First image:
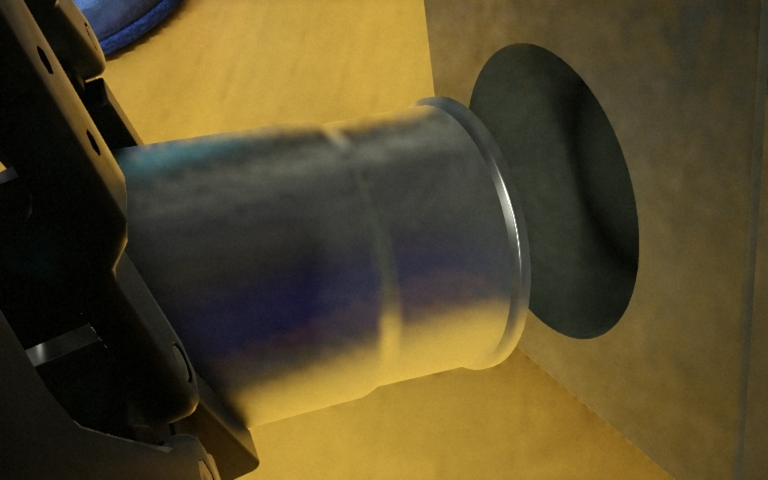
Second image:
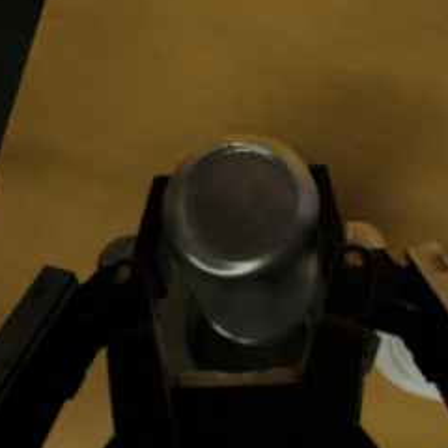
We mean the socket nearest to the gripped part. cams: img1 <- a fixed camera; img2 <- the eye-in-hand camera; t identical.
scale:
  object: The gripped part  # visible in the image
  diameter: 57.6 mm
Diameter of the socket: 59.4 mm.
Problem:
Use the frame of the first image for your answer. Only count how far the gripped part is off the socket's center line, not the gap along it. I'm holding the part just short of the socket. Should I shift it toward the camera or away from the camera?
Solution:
I should shift it toward the camera.
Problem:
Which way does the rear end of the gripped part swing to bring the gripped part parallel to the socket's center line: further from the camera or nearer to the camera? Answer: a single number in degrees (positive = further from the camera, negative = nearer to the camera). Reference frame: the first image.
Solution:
5
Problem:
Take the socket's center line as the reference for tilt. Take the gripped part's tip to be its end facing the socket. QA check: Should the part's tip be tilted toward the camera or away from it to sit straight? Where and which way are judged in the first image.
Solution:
The tip should be tilted 5° toward the camera.
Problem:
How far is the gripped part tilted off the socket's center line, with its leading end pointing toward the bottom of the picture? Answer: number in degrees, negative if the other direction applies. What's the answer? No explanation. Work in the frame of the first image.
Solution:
4
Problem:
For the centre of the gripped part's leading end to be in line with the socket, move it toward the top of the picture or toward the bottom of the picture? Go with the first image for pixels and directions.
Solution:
Up
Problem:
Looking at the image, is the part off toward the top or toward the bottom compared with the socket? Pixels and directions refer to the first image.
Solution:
It's off toward the bottom of the image.
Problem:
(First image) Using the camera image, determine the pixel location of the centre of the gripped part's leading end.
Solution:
(450, 233)
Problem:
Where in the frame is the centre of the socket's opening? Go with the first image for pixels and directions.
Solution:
(538, 195)
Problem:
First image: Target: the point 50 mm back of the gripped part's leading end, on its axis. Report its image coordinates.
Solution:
(215, 283)
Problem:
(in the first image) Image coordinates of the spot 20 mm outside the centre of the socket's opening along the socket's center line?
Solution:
(448, 221)
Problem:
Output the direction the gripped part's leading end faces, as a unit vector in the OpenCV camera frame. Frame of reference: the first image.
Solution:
[0.91, -0.19, 0.37]
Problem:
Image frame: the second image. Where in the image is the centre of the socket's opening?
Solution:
(246, 317)
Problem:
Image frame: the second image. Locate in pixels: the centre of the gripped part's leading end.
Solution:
(255, 274)
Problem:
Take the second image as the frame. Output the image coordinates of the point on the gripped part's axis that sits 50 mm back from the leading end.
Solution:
(246, 234)
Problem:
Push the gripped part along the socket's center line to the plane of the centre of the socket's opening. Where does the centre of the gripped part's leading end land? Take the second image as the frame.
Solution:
(257, 287)
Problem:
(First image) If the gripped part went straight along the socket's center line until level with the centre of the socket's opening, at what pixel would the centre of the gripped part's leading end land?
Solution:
(509, 216)
